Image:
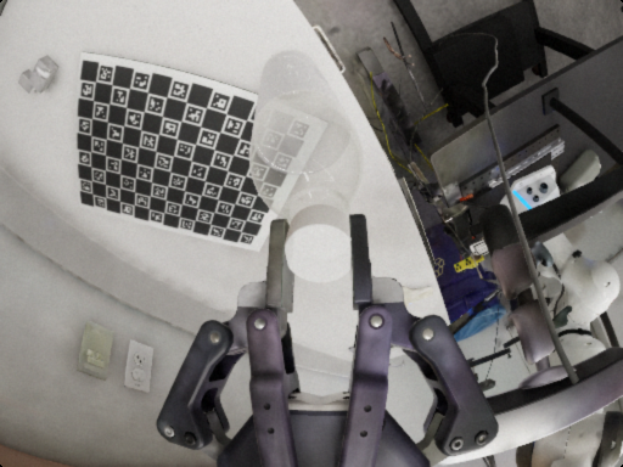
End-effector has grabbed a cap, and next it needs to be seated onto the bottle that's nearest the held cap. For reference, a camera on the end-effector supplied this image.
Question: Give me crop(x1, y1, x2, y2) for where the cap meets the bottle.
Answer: crop(240, 150, 380, 290)
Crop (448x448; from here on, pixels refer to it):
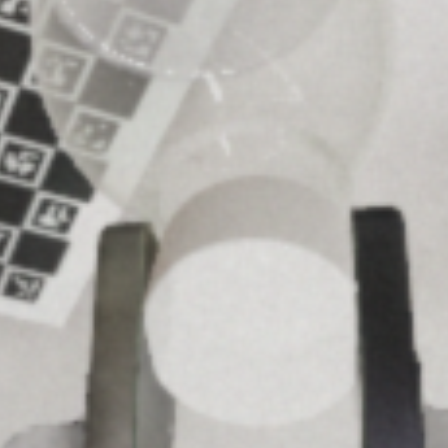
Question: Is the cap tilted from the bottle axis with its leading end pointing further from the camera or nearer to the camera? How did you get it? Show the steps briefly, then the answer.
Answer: If it were straight, the cap would be seen about 49° from end-on
It's seen about 31° from end-on
Its tail end leans 49 - 31 = 18° nearer to the camera, so its leading end points further from the camera
Answer: further
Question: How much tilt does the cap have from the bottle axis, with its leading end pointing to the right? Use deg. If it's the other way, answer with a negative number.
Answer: 8
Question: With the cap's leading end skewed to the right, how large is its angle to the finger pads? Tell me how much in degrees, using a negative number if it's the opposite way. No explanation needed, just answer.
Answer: 0
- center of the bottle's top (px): (249, 212)
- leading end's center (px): (260, 269)
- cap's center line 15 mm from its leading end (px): (256, 329)
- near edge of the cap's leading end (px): (247, 175)
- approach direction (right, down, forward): [-0.12, -0.74, 0.66]
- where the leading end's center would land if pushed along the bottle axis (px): (249, 214)
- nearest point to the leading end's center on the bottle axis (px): (259, 267)
